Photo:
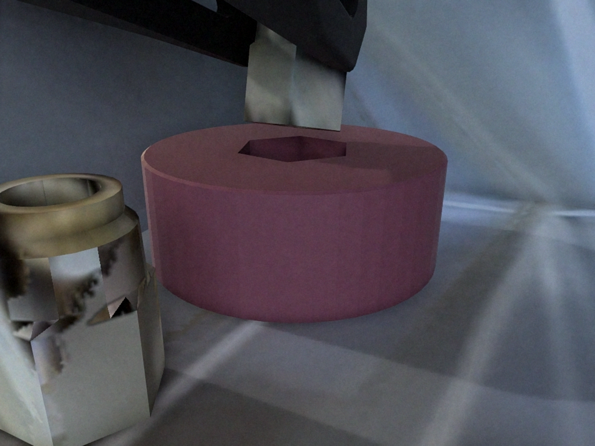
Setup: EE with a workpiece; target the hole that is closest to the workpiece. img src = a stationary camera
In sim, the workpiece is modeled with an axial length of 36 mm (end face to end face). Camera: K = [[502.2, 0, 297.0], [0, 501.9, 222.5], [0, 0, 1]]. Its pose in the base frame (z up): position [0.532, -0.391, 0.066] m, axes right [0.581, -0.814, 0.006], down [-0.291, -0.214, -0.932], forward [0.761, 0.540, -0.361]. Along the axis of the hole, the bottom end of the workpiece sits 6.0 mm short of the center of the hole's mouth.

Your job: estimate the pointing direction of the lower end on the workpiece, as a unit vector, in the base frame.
[-0.22, -0.04, -0.98]

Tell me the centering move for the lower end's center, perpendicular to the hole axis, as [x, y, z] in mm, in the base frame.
[0.1, -0.2, 0.0]

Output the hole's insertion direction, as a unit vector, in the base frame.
[0.00, 0.00, -1.00]

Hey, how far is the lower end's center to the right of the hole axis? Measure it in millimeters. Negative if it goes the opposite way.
-0.2

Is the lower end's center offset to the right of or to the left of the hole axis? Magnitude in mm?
Left, 0.2 mm

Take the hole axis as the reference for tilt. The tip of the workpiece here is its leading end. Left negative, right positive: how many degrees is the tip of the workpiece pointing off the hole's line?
-6°

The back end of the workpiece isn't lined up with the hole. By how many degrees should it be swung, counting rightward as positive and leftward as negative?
-6°

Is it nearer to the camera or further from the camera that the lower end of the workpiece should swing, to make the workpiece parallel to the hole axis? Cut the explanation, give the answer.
Further

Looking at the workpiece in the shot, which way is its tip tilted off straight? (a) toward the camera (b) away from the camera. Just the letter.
a

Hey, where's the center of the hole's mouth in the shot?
[294, 147]

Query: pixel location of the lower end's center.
[294, 126]

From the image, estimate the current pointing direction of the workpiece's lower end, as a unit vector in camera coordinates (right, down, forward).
[-0.10, 0.98, 0.17]

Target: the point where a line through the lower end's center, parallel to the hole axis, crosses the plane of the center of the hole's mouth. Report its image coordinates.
[293, 147]

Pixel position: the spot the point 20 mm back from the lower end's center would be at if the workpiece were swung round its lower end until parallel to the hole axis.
[294, 51]

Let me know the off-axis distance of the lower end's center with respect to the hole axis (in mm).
0.2 mm
